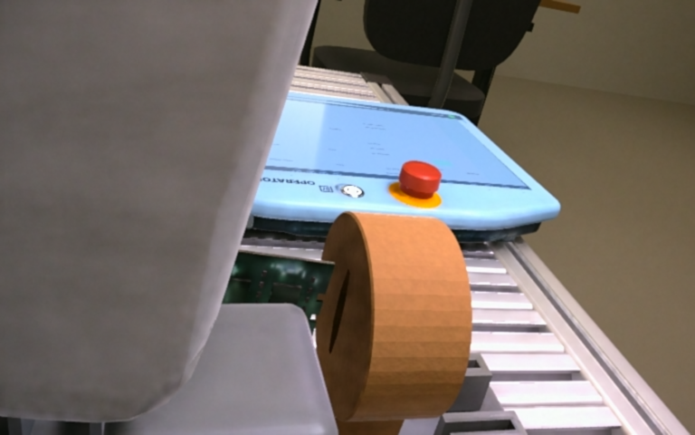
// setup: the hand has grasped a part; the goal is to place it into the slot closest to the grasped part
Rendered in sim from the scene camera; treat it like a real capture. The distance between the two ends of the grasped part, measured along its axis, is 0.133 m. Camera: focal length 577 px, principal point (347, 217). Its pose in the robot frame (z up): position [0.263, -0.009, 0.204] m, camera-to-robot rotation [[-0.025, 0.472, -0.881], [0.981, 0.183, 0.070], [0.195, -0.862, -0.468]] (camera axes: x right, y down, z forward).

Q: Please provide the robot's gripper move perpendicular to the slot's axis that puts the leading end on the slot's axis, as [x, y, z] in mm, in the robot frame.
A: [-0.4, -0.1, -4.3]

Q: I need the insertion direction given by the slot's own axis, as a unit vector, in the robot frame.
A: [-0.24, 0.97, 0.00]

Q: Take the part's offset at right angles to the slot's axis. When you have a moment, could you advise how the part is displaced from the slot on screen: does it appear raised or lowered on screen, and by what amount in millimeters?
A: Raised, 3.1 mm

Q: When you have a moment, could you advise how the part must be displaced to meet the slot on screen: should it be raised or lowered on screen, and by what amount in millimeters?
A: Lowered, 3.1 mm

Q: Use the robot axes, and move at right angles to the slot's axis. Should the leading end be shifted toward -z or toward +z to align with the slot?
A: -z

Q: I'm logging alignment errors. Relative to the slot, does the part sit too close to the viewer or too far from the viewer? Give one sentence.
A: It sits too close to the viewer.

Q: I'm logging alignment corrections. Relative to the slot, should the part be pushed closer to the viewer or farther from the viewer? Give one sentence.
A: It should be pushed farther from the viewer.

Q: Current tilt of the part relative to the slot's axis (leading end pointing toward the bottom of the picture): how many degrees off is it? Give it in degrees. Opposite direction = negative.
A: +4.7
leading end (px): (322, 302)
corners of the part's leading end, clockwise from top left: (334, 262), (335, 264), (311, 340), (310, 337)
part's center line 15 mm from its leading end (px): (274, 297)
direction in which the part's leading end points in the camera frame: [0.95, 0.15, 0.29]
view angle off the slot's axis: 74.2°
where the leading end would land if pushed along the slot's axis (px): (341, 302)
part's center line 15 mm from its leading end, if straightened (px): (273, 301)
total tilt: 4.9°
